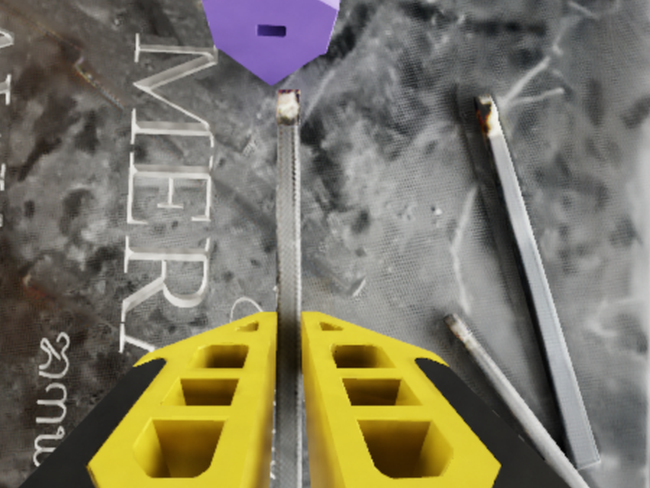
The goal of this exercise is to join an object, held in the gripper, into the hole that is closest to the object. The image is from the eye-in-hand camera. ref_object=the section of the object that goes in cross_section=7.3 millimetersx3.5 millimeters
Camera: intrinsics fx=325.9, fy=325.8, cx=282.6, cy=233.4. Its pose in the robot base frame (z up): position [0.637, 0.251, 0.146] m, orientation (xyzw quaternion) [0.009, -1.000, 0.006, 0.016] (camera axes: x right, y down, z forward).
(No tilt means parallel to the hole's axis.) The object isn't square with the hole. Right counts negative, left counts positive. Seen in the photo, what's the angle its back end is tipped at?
-2°
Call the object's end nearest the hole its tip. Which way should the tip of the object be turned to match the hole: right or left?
Right
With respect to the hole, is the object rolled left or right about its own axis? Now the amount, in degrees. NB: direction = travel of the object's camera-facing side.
left, 1°
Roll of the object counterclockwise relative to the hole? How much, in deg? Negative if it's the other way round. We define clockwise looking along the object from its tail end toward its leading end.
1
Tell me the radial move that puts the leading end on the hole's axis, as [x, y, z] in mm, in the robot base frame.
[5.8, -0.1, 2.7]
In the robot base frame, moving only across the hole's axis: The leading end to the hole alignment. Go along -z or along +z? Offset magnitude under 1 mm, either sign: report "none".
+z
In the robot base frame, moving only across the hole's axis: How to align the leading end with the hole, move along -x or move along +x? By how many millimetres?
+x, 6 mm
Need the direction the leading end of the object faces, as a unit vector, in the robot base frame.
[0.02, -1.00, -0.02]
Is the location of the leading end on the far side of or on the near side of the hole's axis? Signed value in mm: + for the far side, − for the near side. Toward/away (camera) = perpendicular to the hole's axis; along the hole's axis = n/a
3
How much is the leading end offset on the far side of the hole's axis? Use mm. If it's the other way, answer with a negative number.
3
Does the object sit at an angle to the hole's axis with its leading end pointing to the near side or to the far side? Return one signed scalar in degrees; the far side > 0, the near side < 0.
1
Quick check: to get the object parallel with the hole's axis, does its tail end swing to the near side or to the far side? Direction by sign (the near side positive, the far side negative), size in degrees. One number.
-1
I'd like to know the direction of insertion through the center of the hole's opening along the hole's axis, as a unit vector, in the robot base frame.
[-0.01, -1.00, 0.00]
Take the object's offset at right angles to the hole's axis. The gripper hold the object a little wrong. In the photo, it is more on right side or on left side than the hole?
Right side
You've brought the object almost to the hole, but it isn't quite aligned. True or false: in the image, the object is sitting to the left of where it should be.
False
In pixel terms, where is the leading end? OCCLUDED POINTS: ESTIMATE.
(288, 89)
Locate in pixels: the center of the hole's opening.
(270, 30)
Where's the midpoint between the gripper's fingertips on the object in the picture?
(288, 326)
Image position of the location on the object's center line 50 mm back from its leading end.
(288, 258)
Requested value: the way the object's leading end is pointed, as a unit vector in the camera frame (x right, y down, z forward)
[0.00, -1.00, 0.04]
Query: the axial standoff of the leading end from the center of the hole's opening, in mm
16 mm
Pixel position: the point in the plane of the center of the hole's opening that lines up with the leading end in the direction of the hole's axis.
(290, 37)
